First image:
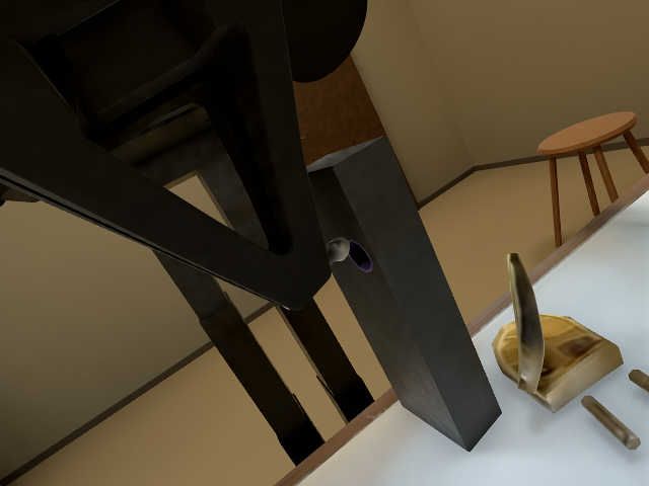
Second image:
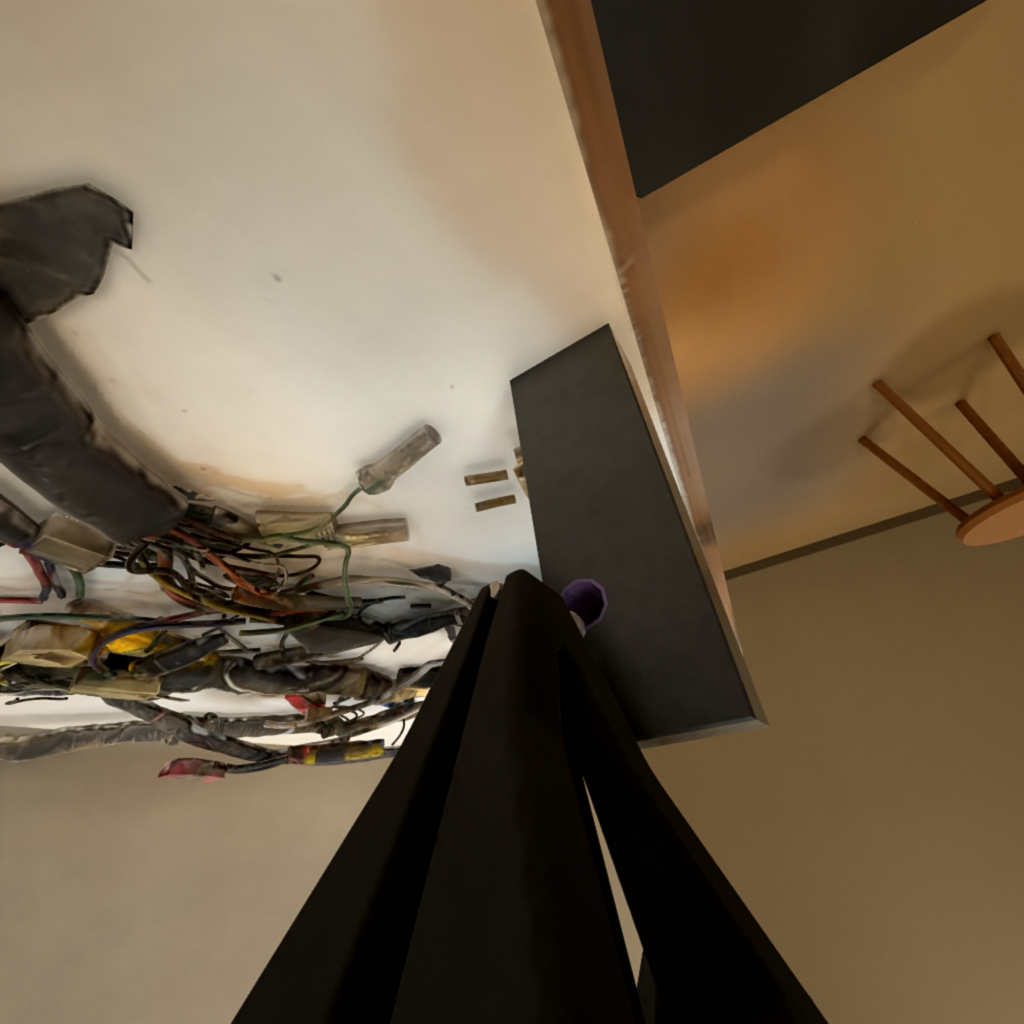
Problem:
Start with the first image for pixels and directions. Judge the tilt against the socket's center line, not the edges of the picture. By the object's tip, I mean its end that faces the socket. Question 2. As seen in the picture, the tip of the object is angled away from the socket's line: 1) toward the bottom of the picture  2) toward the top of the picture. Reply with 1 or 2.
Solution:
2

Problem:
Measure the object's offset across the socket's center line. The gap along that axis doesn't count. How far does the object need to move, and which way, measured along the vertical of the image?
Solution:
6.0 mm toward the bottom

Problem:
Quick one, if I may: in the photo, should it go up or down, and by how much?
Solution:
Down, 6.0 mm

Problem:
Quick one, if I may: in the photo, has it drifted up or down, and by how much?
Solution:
Up, 6.0 mm

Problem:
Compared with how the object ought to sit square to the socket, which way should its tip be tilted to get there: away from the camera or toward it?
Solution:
Toward it

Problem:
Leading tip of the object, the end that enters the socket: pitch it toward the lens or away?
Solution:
Toward the lens

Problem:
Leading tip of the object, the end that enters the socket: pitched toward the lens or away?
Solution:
Away

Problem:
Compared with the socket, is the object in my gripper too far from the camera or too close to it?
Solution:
It's too close to the camera.

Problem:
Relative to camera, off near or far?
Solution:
Near

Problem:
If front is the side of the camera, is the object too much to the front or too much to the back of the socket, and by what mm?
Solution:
Too much to the front, 3.5 mm.
